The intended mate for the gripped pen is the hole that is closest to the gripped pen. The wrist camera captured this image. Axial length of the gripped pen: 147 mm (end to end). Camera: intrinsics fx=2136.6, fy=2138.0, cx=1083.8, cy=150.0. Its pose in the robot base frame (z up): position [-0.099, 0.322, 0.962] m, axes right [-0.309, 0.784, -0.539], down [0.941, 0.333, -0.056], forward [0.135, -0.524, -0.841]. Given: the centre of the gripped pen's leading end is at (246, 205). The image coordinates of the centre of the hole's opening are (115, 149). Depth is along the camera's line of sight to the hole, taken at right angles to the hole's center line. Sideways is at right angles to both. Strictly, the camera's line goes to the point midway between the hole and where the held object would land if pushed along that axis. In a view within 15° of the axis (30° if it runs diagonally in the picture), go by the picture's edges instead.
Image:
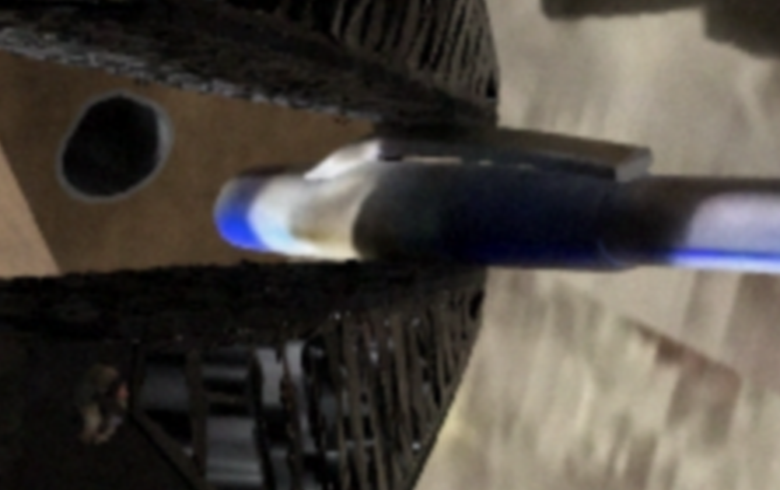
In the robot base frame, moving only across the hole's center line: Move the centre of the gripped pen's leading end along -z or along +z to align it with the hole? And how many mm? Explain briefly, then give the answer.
Move toward the bottom of the picture ≈ 0.9 mm, along [0.93, 0.05, 0.35]
Move to the far side ≈ -2.8 mm, along [0.35, 0.02, -0.94]
z: 0.9 × 0.35 + -2.8 × -0.94 = 2.9 mm
Answer: 2.9 mm +z
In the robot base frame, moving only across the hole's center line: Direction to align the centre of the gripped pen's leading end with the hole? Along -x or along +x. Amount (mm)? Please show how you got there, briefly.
Move toward the bottom of the picture ≈ 0.9 mm, along [0.93, 0.05, 0.35]
Move to the far side ≈ -2.8 mm, along [0.35, 0.02, -0.94]
x: 0.9 × 0.93 + -2.8 × 0.35 = -0.1 mm
Answer: 0.1 mm -x
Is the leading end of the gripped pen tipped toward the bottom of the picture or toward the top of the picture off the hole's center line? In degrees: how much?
13° down
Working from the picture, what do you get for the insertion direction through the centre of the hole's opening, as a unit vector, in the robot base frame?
[0.06, -1.00, 0.00]
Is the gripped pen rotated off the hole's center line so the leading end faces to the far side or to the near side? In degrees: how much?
11° to the far side
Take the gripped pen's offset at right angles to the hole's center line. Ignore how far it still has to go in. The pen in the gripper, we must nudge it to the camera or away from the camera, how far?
To the camera, 2.8 mm.
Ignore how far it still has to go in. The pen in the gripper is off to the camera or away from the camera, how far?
Away from the camera, 2.8 mm.
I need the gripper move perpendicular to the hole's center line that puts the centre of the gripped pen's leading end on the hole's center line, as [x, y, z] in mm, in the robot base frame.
[-0.2, 0.0, 2.9]
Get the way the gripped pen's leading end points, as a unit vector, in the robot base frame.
[0.32, -0.94, -0.09]
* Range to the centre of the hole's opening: 24.5 cm
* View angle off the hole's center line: 36°
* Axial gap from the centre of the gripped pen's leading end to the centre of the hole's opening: 19.0 mm
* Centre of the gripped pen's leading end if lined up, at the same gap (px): (221, 202)
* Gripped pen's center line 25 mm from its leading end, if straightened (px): (402, 283)
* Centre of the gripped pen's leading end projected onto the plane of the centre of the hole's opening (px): (140, 152)
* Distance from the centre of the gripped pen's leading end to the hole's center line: 2.9 mm
